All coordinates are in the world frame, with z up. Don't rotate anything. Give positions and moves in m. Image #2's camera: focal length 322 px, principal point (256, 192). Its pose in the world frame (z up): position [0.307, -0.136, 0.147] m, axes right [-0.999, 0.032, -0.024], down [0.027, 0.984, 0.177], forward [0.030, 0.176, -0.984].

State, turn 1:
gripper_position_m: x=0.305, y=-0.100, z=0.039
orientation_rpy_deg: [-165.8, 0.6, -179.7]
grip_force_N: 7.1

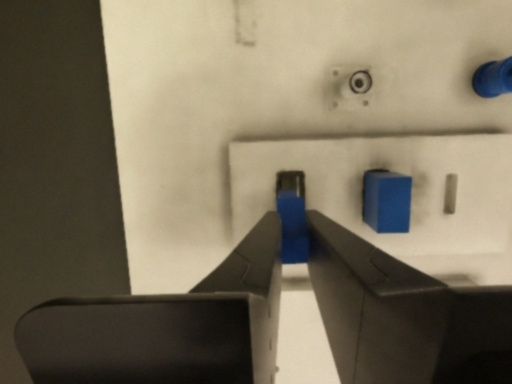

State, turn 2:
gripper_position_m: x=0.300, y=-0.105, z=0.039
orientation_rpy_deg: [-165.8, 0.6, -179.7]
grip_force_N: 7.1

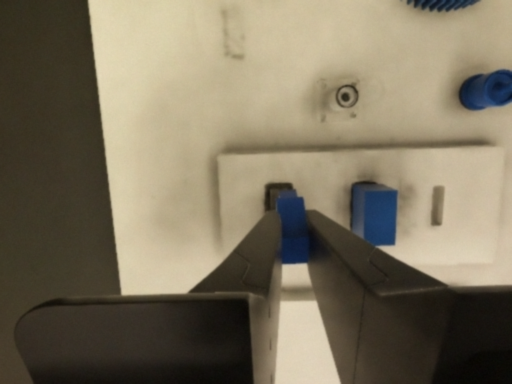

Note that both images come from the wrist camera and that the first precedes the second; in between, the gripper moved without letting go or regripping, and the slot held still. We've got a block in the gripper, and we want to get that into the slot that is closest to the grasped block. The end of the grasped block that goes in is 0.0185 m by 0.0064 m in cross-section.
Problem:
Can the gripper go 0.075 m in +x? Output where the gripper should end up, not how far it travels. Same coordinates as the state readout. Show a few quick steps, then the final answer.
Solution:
Now at x=0.300, y=-0.105, z=0.039
Move by x=0.075, y=0.000, z=0.000
x: 0.300 + 0.075 = 0.375
y: -0.105 + 0.000 = -0.105
z: 0.039 + 0.000 = 0.039
=> x=0.375, y=-0.105, z=0.039
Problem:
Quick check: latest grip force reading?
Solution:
7.1 N
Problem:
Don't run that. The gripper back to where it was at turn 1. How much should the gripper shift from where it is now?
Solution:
x=0.005, y=0.005, z=0.000
